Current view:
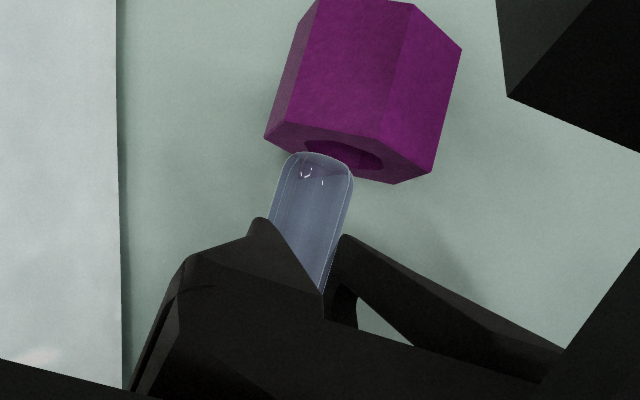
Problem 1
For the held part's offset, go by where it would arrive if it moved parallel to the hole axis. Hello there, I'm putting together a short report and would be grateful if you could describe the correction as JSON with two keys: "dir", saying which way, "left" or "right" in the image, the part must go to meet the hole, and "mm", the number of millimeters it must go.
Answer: {"dir": "right", "mm": 5}

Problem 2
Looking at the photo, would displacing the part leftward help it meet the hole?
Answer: No

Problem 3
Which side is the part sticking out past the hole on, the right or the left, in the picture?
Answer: left

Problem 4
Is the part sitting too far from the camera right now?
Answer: Yes

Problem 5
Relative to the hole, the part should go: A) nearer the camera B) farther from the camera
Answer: A
